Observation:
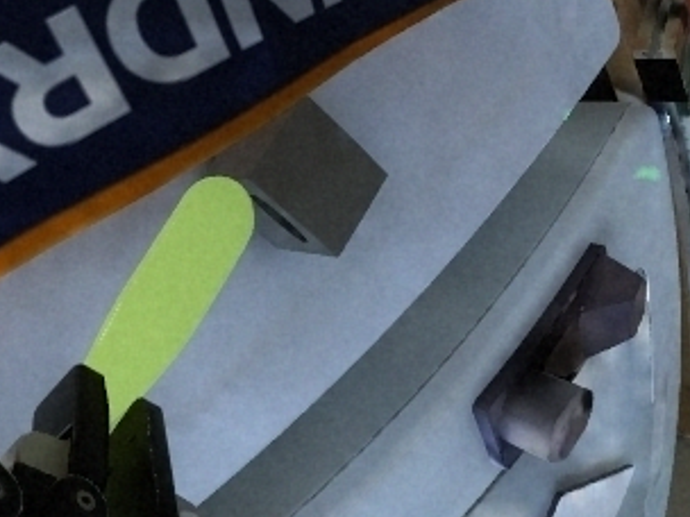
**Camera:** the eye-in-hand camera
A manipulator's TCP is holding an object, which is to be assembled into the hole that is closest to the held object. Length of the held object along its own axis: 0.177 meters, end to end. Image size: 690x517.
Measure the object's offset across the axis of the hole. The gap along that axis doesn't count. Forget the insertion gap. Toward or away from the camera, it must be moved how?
Away from the camera

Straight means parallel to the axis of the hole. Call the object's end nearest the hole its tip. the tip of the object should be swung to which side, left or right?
right

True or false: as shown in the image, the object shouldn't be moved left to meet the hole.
True

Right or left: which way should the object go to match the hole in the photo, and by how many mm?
Right, 14.9 mm

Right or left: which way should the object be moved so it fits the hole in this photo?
right

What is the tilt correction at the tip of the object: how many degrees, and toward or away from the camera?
3° toward the camera

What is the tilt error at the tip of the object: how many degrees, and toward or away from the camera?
3° away from the camera
